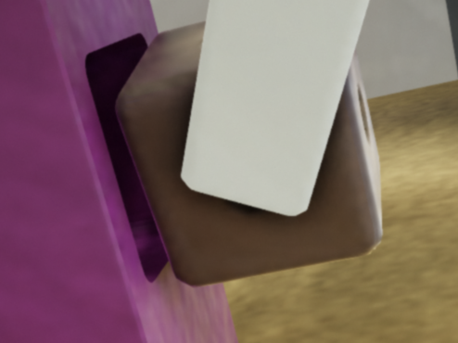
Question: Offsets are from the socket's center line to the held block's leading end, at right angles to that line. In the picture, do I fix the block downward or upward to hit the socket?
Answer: Fix it upward in the picture.
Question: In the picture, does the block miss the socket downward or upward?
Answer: It misses downward in the picture.
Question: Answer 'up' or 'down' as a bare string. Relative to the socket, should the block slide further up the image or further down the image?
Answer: up
